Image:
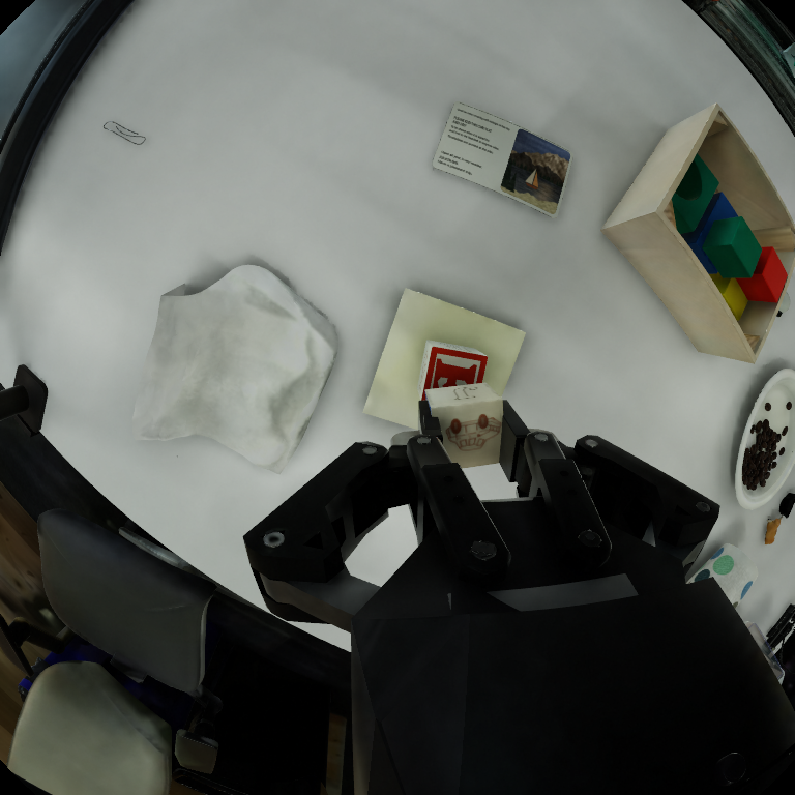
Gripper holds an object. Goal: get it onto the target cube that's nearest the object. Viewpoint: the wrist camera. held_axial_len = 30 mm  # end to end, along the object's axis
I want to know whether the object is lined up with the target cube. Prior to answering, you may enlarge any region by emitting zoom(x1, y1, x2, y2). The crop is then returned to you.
zoom(340, 290, 570, 520)
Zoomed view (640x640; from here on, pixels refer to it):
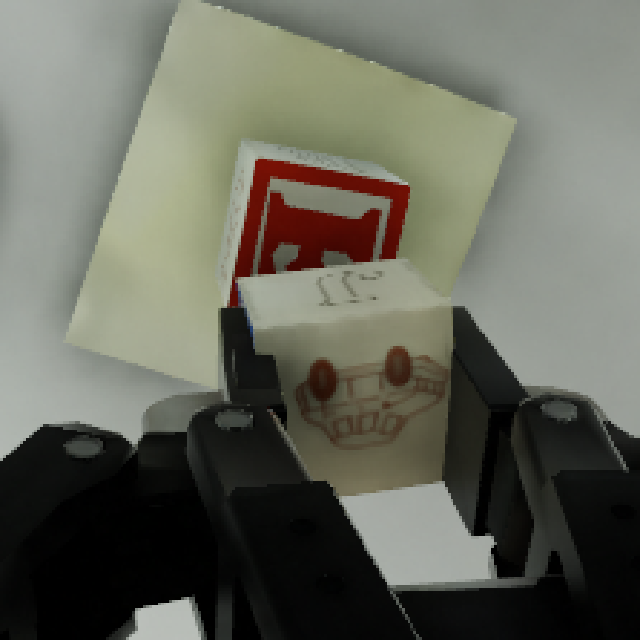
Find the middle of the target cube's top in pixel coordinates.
(319, 249)
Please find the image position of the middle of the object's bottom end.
(327, 346)
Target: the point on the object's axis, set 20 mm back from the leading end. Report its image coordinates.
(348, 383)
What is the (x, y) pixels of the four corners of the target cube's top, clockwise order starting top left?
(255, 154), (413, 184), (379, 340), (224, 315)
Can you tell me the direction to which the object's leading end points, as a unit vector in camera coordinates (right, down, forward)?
[-0.01, -0.25, 0.97]
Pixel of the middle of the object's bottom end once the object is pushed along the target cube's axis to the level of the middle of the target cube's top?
(320, 335)
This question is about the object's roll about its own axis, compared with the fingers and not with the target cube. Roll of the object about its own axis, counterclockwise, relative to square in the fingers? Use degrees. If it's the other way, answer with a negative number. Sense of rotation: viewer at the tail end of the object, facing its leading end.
7
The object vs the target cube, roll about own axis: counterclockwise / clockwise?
counterclockwise
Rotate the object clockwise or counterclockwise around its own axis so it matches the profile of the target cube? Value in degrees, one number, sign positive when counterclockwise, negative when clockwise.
-17
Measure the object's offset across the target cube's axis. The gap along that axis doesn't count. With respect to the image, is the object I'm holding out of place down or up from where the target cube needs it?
down
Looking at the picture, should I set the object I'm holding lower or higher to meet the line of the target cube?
higher
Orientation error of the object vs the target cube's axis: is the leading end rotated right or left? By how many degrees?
1° right
